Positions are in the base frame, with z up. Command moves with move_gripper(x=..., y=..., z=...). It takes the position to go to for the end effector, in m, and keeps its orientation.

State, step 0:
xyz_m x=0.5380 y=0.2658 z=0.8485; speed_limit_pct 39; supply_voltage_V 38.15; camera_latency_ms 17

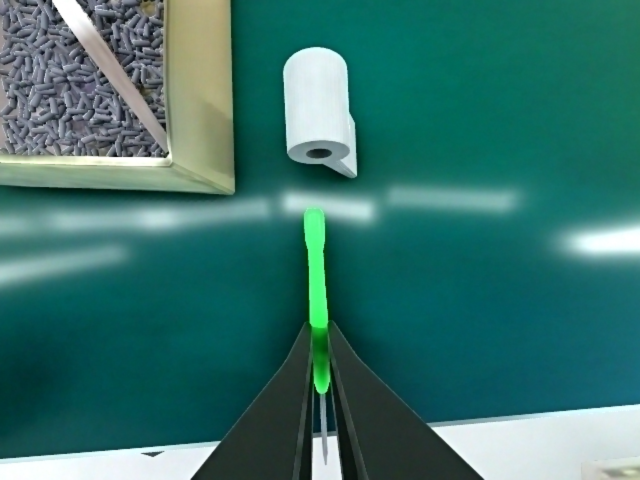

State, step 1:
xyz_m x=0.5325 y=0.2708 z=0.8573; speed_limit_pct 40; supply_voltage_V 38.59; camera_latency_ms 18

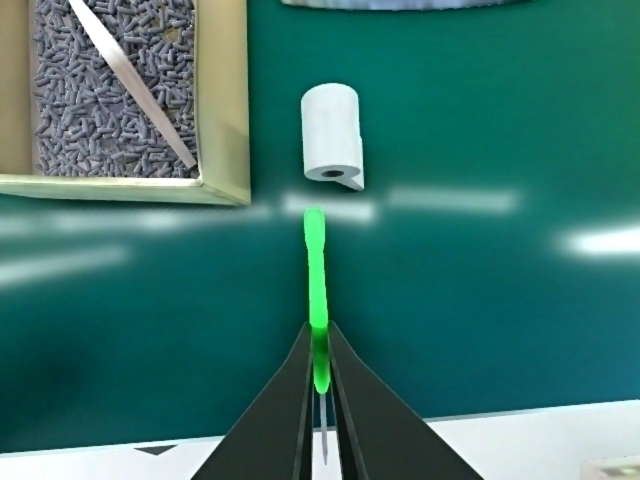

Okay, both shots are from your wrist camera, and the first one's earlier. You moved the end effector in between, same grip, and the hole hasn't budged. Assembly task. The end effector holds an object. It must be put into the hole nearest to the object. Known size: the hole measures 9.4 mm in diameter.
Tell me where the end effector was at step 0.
x=0.5380 y=0.2658 z=0.8485
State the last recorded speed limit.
40%
